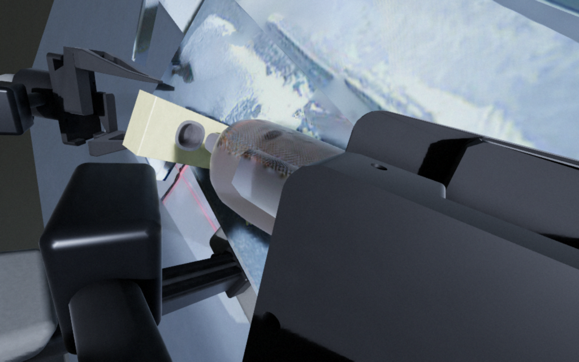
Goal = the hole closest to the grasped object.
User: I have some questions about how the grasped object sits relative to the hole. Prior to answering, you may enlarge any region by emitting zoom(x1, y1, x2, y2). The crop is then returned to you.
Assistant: zoom(150, 90, 280, 220)
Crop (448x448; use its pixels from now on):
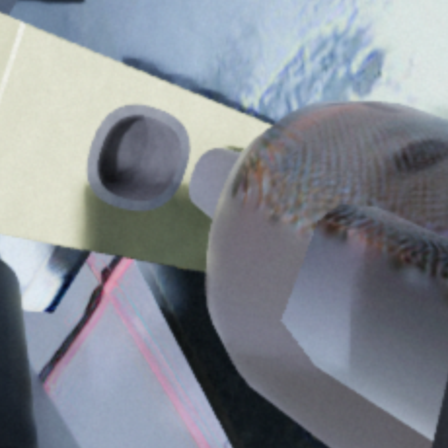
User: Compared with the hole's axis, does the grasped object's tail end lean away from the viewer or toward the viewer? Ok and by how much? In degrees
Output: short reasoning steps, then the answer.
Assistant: If it were straight, the grasped object would be seen about 38° from end-on
It's seen about 39° from end-on
Its tail end leans 39 - 38 = 1° away from the viewer, so its leading end points toward the viewer
Answer: Away, 1°
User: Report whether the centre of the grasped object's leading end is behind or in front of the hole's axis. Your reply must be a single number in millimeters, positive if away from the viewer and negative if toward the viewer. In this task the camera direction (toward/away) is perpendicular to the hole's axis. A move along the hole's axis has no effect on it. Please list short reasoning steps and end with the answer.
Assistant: Leading end at [218, 180], hole at [140, 159]
Gap along the axis ≈ 16.0 mm
Pushed straight in, it lands at [181, 162]
Its miss has a component of 37.9 px away from the viewer
Scale that way ≈ 3.57 px/mm
Offset = 37.9 / 3.57 = 10.6 mm
Answer: 10.6
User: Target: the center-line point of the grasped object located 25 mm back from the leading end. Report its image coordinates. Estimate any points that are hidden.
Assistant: [284, 214]
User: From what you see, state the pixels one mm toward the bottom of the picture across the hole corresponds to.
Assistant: 4.1
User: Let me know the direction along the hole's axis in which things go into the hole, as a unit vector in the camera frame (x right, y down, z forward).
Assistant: [-0.76, -0.38, 0.52]
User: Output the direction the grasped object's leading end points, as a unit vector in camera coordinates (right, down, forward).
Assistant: [-0.77, -0.39, 0.51]
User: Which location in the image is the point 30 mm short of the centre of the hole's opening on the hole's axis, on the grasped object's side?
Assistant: [213, 196]
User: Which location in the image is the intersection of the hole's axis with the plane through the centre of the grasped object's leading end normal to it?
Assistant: [177, 178]
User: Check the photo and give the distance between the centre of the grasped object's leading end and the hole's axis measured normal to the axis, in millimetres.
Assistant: 11.3 mm
